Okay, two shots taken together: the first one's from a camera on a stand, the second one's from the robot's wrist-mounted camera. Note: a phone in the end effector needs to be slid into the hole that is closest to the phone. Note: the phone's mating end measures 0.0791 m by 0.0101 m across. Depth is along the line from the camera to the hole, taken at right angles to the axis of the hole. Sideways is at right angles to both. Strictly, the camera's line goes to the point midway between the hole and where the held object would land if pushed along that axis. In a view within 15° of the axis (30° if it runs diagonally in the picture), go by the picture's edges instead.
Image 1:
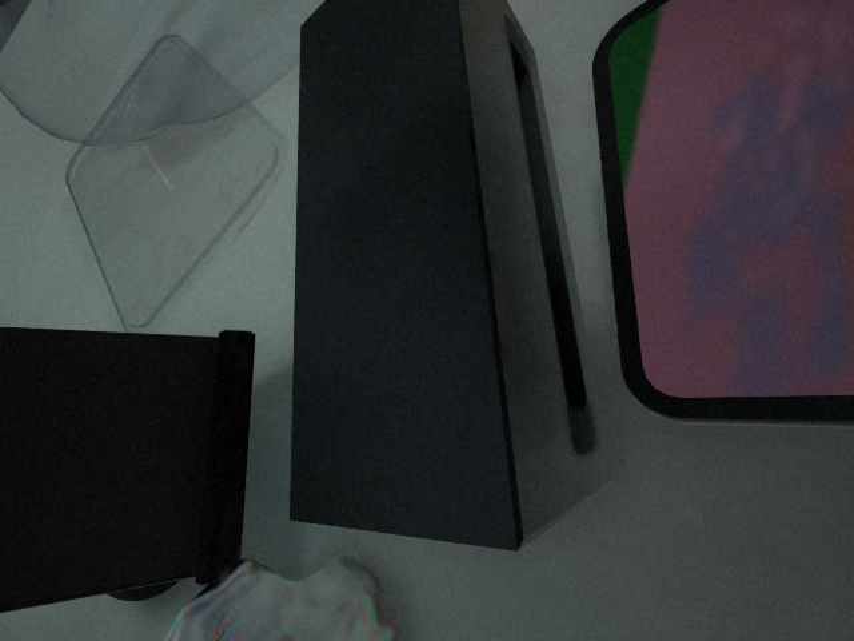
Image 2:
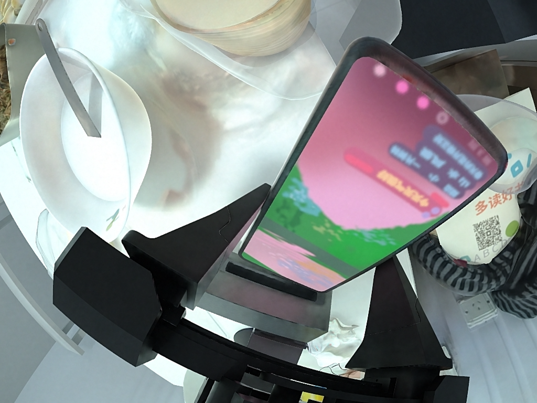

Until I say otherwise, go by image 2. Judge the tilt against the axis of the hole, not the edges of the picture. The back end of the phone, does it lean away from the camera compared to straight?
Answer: No

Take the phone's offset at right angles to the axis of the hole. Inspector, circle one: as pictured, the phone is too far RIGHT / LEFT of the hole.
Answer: Right

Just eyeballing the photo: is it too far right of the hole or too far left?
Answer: It's too far right.

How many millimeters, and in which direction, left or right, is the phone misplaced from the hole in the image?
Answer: 2 mm, right

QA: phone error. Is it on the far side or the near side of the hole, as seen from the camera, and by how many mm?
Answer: Far side, 6 mm

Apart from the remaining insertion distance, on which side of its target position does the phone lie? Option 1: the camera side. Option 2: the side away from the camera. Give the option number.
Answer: 2

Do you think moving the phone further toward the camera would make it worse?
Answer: No

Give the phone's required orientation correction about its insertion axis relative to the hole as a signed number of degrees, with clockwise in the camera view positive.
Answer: -3°

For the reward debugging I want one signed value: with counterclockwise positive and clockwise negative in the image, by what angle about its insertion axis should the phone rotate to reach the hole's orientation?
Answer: 3°

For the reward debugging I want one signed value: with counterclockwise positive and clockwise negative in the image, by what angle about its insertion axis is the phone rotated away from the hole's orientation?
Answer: -3°

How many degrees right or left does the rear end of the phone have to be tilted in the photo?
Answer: 7° left.

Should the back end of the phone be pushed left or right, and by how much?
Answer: Left, 7°
